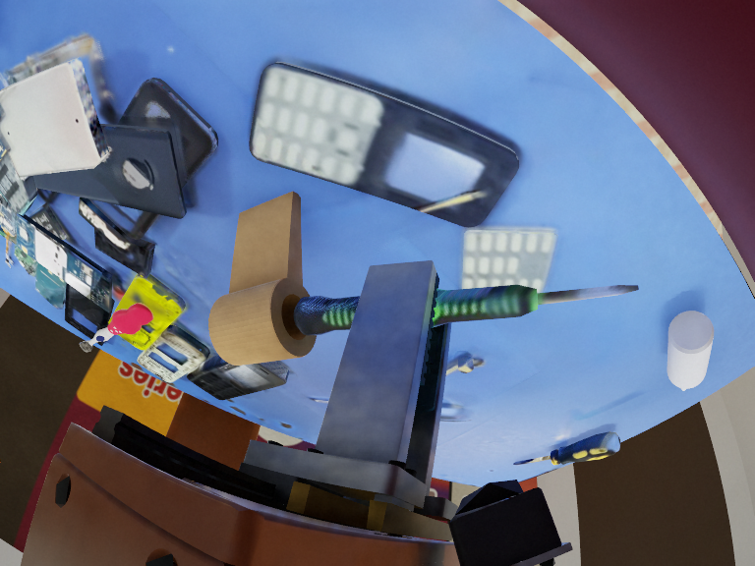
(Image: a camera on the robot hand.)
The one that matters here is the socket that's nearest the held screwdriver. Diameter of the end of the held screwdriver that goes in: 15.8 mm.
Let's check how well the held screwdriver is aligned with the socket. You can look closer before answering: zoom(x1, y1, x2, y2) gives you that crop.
zoom(240, 270, 360, 390)
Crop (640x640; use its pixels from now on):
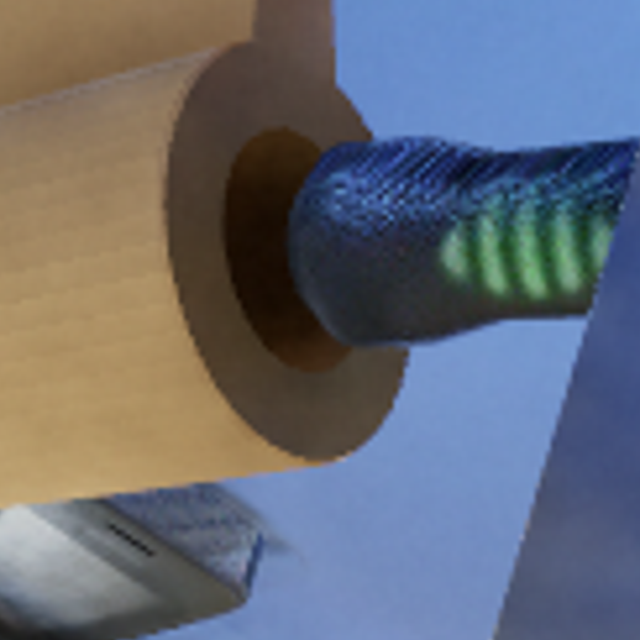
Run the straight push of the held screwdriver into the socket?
Not yet. Swing the held screwdriver's rear end 6.9° up in the image, pivoting on its leading end. Then slide it straight in.
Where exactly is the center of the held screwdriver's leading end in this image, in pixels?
(325, 246)
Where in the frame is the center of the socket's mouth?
(298, 249)
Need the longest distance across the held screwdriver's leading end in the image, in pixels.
173 px
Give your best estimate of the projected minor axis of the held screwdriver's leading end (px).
94 px
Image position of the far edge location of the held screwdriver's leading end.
(371, 237)
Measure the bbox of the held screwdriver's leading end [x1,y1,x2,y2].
[276, 160, 371, 333]
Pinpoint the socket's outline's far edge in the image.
(364, 236)
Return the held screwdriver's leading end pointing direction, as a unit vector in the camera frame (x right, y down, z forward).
[-0.93, 0.09, 0.36]
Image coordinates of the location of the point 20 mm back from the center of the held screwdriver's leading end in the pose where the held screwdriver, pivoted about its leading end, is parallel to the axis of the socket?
(550, 199)
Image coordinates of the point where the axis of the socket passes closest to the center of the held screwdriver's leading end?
(321, 245)
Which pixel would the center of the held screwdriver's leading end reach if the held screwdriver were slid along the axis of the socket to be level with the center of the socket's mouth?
(302, 251)
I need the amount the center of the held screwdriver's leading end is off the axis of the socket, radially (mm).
1 mm
